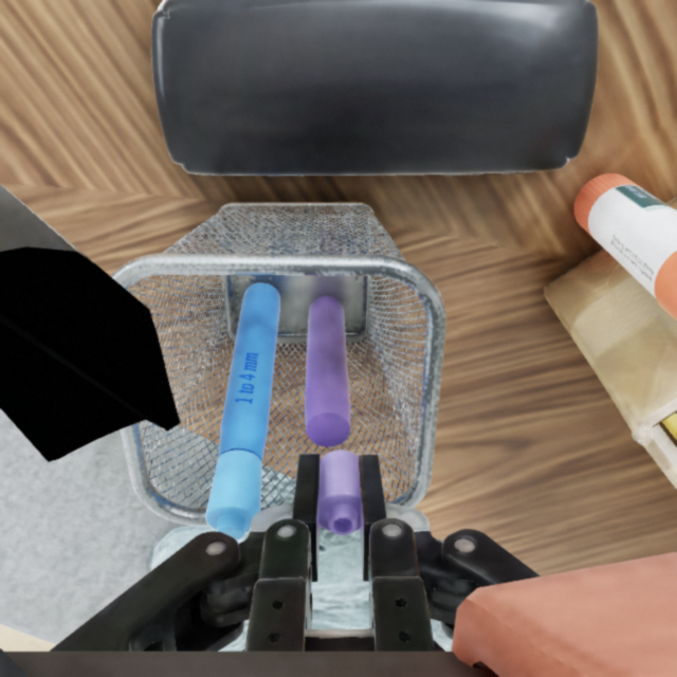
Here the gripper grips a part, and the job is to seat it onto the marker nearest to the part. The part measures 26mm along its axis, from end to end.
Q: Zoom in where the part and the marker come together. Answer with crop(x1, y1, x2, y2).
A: crop(290, 380, 460, 550)
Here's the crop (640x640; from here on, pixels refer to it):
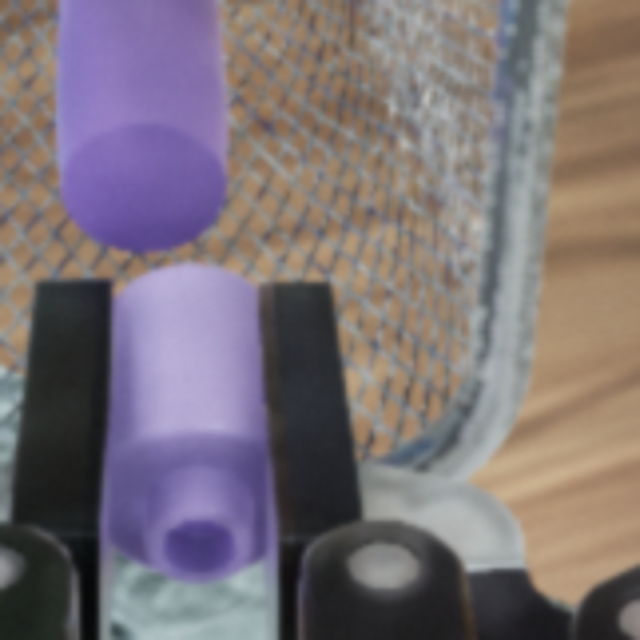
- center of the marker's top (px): [143, 189]
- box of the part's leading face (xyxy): [103, 259, 278, 390]
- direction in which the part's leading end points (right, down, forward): [-0.02, -0.51, 0.86]
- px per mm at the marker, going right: 10.7
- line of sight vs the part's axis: 43°
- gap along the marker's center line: 11.0 mm
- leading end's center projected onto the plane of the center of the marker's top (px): [190, 247]

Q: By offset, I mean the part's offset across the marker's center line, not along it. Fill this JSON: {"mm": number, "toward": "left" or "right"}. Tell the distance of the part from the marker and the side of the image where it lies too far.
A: {"mm": 4.4, "toward": "right"}

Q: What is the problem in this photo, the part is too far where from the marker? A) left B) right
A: B

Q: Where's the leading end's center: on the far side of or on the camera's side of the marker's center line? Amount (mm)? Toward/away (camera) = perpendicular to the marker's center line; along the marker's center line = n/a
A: far side, 6.9 mm

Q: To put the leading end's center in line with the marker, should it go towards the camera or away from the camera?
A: towards

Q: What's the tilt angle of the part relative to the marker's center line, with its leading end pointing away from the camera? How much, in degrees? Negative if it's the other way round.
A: -1

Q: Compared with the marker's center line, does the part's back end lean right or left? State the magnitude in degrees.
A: right, 1°
